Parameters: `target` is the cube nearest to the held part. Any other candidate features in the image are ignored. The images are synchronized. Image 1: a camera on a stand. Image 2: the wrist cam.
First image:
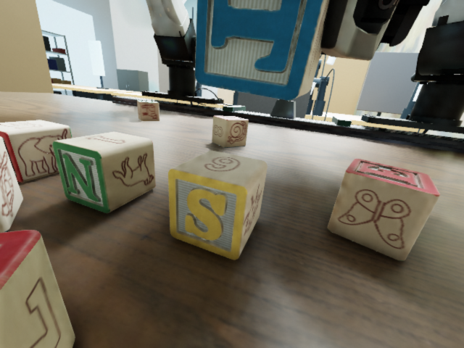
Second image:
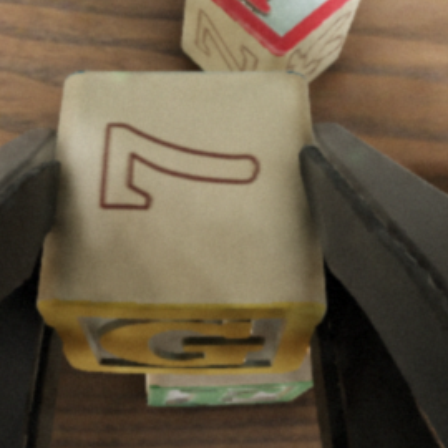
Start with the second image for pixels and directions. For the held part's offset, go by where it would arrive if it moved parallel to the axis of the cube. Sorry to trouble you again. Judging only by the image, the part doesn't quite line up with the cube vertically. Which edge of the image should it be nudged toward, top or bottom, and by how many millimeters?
Top, 2.2 mm
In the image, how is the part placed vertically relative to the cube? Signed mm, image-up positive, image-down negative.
-2.2 mm
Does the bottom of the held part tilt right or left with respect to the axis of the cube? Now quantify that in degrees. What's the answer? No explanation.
Right, 4.2 deg
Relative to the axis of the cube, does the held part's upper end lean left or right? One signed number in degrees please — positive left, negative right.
+4.2
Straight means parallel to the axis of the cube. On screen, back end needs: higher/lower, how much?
Lower, 4.6°
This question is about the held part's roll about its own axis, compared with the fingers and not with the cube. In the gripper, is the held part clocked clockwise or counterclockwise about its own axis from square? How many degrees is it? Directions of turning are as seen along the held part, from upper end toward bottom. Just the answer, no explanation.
Clockwise, 1.2 deg
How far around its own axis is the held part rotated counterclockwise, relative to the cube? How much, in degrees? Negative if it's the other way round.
-2.4
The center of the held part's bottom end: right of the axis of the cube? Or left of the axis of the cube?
Left
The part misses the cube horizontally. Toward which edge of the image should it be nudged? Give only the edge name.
right
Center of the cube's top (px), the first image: (223, 163)
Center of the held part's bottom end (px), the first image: (258, 90)
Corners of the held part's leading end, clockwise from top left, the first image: (194, 83), (235, 83), (308, 95), (295, 102)
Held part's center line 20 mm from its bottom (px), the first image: (271, 15)
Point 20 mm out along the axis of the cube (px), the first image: (227, 110)
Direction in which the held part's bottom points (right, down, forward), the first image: [-0.12, 0.88, 0.47]
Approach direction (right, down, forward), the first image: [-0.09, 0.92, 0.37]
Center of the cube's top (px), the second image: (232, 304)
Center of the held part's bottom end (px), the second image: (187, 274)
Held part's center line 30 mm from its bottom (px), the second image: (183, 180)
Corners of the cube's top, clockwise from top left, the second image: (150, 227), (305, 224), (320, 381), (151, 388)
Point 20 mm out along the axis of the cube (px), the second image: (247, 274)
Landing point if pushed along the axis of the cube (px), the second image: (178, 316)
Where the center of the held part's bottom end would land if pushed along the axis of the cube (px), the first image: (248, 167)
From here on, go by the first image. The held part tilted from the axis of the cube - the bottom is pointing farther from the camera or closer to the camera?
Farther
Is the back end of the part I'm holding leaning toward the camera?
Yes.
